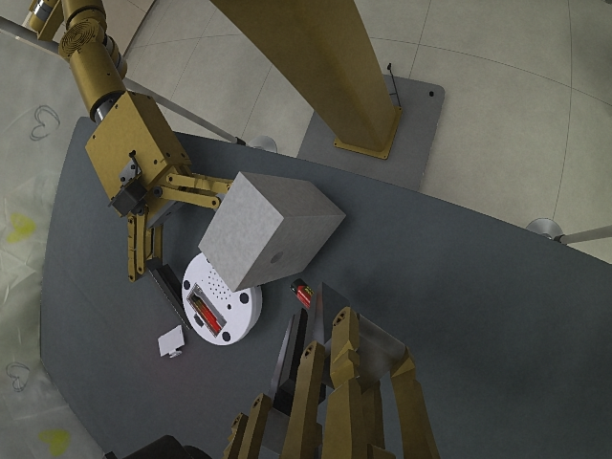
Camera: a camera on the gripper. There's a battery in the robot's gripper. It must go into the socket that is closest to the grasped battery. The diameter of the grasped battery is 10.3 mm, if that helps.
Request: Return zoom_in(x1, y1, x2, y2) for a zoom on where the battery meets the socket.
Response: zoom_in(240, 220, 340, 320)
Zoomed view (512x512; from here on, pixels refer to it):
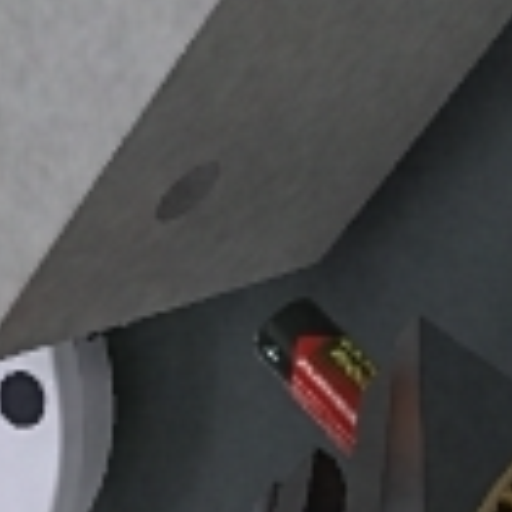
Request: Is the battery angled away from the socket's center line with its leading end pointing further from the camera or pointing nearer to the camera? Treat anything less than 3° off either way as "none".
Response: Further
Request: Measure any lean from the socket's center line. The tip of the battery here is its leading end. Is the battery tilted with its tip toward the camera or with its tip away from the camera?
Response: It's tilted 10° with its tip away from the camera.
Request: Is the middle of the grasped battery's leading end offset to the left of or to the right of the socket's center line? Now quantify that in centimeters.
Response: 0.22 cm left
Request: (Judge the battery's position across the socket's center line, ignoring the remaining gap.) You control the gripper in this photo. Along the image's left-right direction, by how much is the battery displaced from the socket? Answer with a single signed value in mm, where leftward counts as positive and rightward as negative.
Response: +2.2 mm
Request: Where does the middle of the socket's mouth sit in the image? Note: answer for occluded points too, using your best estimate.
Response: (188,191)
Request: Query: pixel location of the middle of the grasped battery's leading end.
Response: (279,319)
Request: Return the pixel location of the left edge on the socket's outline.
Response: (156,220)
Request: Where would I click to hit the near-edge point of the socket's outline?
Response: (178,180)
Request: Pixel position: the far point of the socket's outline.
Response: (197,203)
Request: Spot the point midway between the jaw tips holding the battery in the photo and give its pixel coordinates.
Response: (404,471)
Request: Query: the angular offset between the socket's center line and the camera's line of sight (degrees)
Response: 69
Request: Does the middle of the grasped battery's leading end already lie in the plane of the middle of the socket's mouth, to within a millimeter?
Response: No
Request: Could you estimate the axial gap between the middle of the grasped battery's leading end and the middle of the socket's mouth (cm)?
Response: 2.01
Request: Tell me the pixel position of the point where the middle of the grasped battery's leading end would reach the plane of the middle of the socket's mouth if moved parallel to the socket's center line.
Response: (182,210)
